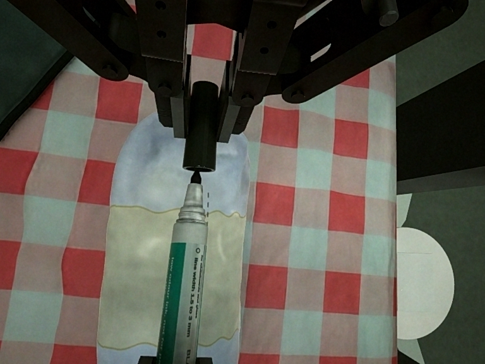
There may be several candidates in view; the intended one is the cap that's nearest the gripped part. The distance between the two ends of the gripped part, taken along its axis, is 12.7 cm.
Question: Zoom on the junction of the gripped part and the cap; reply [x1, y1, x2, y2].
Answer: [140, 140, 240, 240]
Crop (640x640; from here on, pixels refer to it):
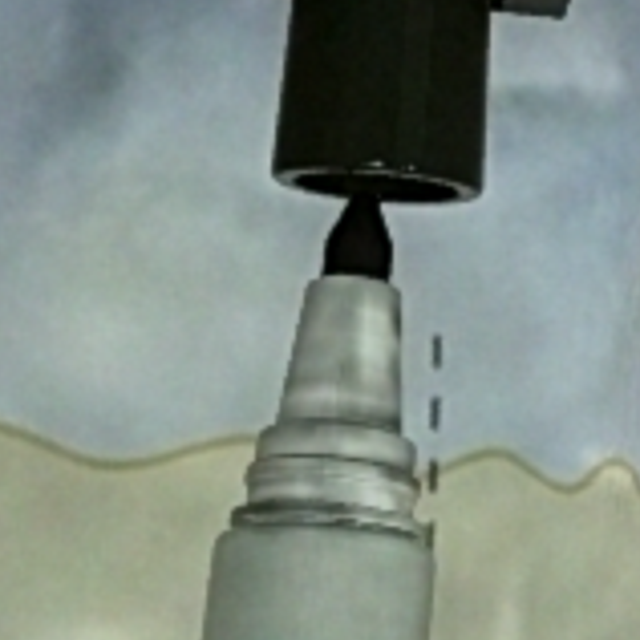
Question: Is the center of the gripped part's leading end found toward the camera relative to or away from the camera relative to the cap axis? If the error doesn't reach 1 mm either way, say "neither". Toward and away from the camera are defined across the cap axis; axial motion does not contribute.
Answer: toward
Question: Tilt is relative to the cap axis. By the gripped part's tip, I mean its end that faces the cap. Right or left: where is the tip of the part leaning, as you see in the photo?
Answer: right
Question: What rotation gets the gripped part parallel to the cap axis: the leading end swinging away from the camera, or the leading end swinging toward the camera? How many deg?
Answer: toward, 11 deg
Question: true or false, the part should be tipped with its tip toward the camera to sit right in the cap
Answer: true
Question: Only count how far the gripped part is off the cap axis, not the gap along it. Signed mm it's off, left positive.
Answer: 0.9 mm
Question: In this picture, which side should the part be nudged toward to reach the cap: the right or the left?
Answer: It should be nudged toward the right.
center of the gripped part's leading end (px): [365, 194]
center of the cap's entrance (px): [377, 187]
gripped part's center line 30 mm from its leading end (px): [321, 592]
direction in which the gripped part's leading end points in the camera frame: [0.05, -0.95, 0.32]
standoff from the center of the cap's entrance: 1.1 mm
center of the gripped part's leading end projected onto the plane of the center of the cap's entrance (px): [366, 179]
